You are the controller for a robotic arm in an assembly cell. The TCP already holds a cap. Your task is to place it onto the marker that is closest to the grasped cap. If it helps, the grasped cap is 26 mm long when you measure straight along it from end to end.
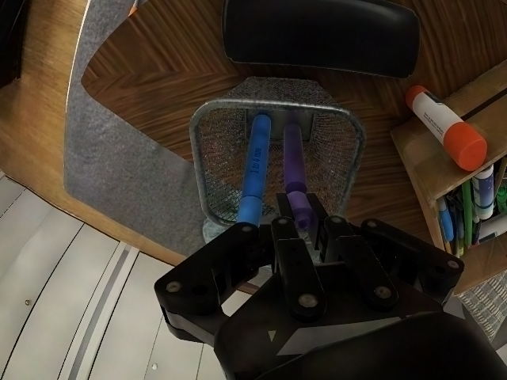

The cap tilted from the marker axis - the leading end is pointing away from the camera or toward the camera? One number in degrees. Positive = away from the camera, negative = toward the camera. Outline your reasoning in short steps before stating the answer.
If it were straight, the cap would be seen about 44° from end-on
It's seen about 34° from end-on
Its tail end leans 44 - 34 = 10° toward the camera, so its leading end points away from the camera
So: 10

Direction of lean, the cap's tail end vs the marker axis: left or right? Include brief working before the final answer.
Leading end at (295, 200)
20 mm back along its center line: (300, 218)
If it were straight, that would be at (295, 222)
The difference has a component of 5.3 px right
At about 1.62 px/mm, that's 5.3 / 1.62 = 3.3 mm
Its tail end leans asin(3.3 / 20) = 9° that way, so its leading end points left
So: Right

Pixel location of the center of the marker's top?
(296, 189)

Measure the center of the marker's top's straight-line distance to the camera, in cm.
18.1 cm

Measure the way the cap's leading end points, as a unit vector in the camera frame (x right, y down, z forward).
[-0.03, -0.50, 0.86]

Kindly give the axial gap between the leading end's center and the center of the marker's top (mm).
11.4 mm

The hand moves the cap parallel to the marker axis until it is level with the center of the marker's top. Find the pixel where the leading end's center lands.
(295, 189)

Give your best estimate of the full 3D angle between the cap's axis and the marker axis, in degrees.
14 degrees
